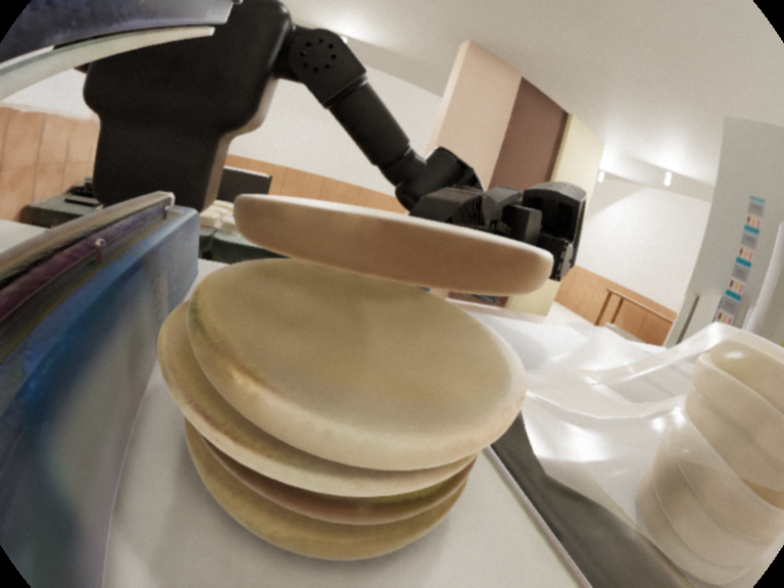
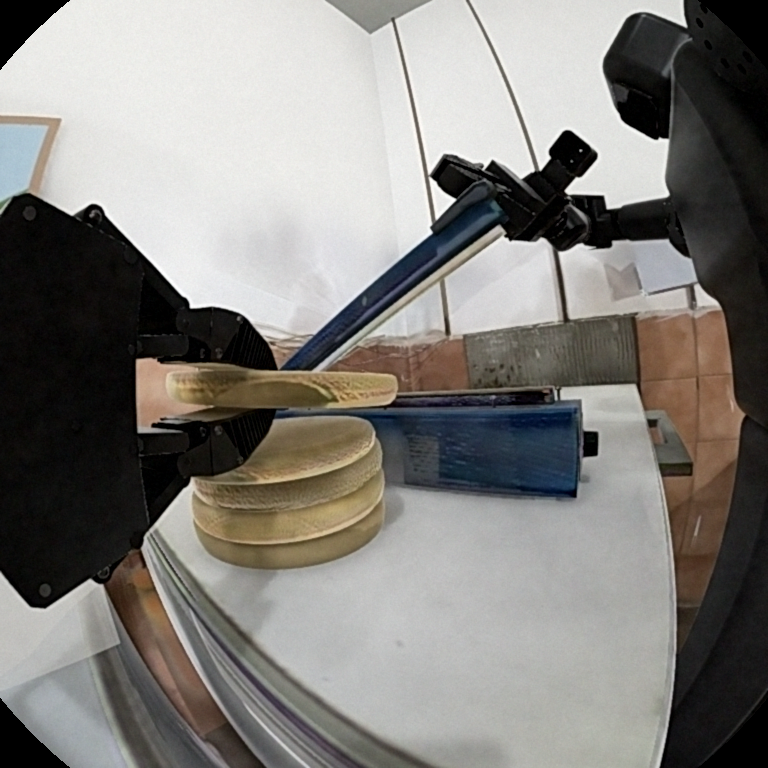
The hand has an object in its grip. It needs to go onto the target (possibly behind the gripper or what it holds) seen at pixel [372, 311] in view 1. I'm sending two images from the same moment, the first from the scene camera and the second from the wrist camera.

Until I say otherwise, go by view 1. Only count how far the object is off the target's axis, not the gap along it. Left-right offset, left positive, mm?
2.8 mm

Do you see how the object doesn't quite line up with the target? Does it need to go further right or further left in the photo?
It needs to go further right.

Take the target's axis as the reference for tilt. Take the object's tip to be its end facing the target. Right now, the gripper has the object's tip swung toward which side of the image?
Right

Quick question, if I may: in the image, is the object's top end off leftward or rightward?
It is off 7° leftward.

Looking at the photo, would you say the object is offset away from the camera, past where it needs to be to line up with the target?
Yes
